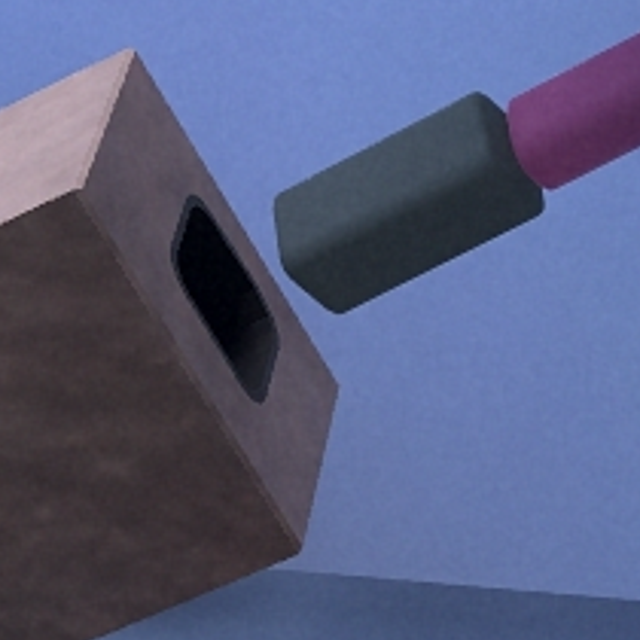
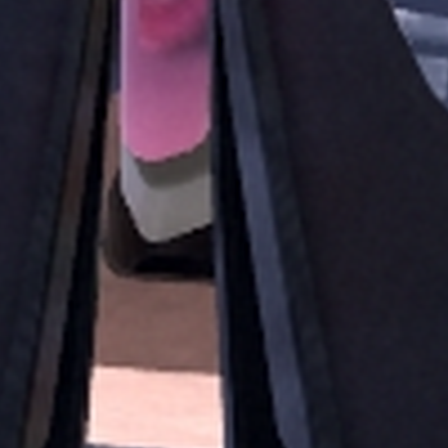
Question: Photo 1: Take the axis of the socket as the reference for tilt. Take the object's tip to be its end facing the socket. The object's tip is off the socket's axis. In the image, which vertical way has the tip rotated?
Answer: Down
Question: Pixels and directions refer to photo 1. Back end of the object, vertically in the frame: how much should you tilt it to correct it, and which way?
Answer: 3°, down
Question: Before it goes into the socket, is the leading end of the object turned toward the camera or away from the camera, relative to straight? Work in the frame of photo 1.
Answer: away
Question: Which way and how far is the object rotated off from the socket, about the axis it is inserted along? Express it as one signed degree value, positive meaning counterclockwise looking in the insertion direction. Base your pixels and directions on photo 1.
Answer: +27°
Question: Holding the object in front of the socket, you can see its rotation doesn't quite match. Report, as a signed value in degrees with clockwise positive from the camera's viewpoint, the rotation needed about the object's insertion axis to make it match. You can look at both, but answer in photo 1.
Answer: +27 degrees
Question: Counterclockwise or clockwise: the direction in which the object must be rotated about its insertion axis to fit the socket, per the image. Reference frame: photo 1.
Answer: clockwise
